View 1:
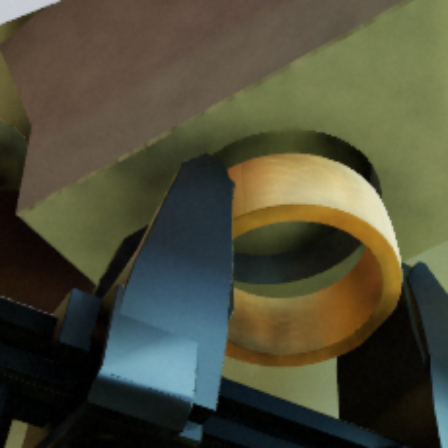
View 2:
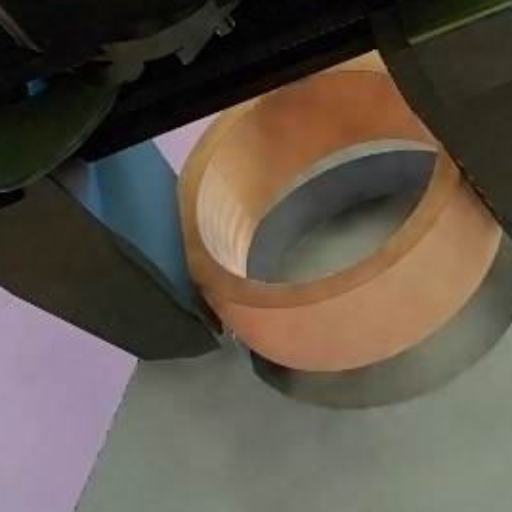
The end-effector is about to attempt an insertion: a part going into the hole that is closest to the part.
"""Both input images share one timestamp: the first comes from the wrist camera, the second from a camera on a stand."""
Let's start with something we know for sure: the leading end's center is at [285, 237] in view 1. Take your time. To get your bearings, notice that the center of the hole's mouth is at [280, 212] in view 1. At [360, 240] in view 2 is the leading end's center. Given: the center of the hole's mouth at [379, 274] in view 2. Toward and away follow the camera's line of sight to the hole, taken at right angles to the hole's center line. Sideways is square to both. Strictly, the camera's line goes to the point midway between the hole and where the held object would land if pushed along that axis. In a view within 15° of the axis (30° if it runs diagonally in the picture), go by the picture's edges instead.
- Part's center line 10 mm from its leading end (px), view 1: [289, 273]
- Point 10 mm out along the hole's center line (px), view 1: [288, 248]
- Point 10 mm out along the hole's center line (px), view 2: [358, 229]
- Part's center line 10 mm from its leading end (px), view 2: [330, 196]
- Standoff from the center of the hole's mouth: 7 mm
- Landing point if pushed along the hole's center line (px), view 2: [376, 273]
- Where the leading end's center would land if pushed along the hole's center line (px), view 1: [280, 211]
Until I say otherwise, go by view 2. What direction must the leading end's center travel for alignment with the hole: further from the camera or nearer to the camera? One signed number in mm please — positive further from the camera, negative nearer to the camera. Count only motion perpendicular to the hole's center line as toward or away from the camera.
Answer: 0
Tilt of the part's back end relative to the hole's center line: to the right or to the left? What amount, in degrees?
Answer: Left, 6°
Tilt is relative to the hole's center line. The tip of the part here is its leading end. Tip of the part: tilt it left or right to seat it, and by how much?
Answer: Left by 6°
